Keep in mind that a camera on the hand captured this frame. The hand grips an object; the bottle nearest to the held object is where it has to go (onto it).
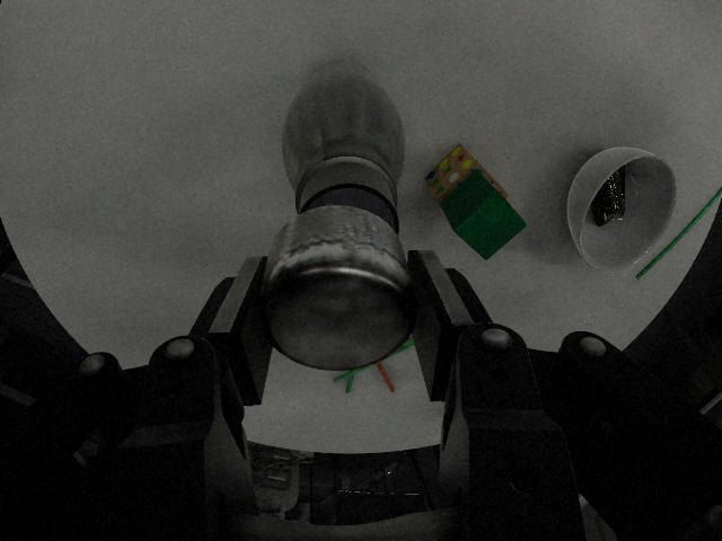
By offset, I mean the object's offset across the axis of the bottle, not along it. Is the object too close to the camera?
No.
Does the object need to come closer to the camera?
Yes.
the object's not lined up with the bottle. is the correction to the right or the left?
to the right
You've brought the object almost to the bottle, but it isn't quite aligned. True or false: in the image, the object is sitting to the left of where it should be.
True
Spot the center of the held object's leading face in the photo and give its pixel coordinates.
(336, 262)
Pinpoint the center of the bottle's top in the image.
(348, 230)
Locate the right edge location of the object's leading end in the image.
(403, 259)
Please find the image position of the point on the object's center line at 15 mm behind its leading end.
(337, 297)
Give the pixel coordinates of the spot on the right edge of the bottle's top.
(399, 229)
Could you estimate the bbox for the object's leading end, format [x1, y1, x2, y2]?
[269, 202, 403, 309]
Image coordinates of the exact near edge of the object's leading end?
(333, 202)
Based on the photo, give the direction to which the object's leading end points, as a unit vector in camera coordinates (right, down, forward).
[-0.07, -0.63, 0.77]
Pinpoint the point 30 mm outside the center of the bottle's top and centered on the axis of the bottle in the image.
(352, 295)
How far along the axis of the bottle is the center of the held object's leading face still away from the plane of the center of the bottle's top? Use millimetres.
11 mm
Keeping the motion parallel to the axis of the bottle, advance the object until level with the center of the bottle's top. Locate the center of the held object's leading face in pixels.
(336, 241)
